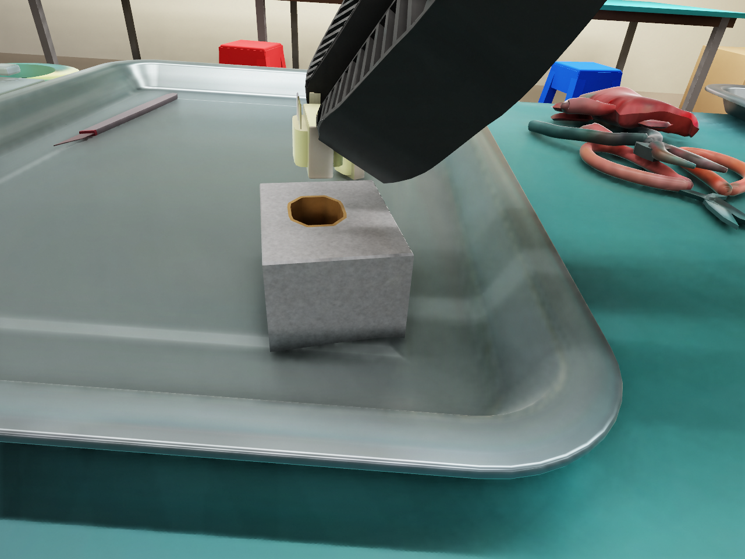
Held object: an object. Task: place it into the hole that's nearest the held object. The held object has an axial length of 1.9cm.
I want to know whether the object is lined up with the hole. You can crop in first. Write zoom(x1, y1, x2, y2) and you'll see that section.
zoom(210, 90, 440, 320)
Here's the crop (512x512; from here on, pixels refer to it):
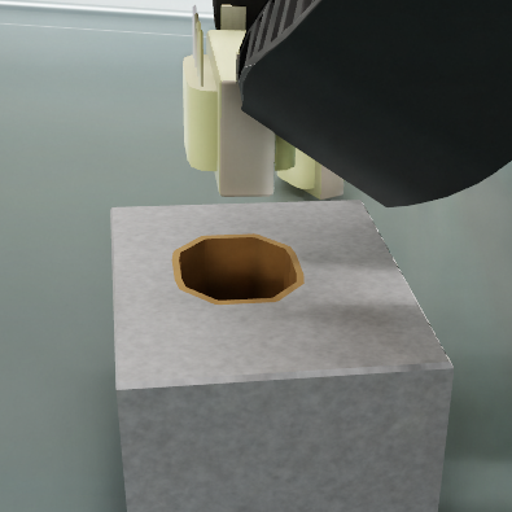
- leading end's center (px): [238, 167]
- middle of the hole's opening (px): [237, 266]
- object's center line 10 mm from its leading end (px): [240, 90]
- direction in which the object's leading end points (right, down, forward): [-0.09, 0.79, 0.61]
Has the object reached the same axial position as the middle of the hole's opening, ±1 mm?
no
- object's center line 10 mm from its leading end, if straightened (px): [237, 88]
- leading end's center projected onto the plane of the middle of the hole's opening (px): [240, 271]
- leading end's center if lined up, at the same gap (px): [235, 163]
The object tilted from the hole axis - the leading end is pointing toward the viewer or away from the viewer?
away
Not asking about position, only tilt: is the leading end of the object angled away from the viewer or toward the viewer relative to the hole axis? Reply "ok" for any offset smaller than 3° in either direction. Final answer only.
away
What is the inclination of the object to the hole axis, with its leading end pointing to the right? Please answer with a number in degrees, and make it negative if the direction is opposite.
-1.6
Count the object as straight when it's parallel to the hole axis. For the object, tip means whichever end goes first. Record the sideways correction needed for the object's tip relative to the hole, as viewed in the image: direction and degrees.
Right, 1.6°
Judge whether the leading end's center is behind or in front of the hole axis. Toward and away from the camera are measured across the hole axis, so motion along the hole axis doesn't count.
in front
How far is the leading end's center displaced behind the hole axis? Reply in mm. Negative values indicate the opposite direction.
-1.5
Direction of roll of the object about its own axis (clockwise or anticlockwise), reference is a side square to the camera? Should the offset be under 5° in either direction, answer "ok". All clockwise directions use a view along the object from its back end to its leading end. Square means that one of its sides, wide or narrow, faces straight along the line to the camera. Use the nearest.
anticlockwise
